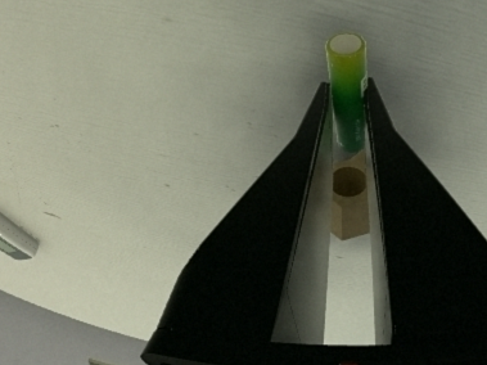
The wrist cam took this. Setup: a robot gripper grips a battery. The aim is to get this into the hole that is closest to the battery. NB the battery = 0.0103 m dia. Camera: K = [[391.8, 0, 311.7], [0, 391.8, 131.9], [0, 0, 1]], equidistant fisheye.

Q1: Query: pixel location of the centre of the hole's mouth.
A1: (348, 181)
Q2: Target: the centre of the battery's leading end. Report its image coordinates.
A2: (352, 142)
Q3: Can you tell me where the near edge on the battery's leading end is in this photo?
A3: (352, 155)
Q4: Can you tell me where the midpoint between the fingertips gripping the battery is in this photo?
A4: (350, 115)
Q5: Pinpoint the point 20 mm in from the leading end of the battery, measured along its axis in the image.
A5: (350, 105)
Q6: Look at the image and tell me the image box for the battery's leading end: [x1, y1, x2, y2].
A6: [338, 131, 367, 155]
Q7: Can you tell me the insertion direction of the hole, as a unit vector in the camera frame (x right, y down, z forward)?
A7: [0.06, 0.71, 0.70]
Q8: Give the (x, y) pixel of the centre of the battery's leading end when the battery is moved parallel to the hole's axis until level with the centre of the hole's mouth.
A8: (352, 177)
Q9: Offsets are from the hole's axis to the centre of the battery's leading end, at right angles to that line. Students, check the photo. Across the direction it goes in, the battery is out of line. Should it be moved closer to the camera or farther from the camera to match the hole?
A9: Closer
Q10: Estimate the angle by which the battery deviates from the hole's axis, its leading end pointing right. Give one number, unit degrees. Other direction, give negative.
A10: 3
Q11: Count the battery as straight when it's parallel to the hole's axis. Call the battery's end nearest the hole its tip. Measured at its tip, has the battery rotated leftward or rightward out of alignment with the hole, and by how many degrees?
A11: Rightward, 3°
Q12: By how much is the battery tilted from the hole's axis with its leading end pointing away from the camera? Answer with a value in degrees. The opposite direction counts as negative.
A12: 9
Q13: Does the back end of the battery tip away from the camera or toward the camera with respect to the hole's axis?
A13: Toward
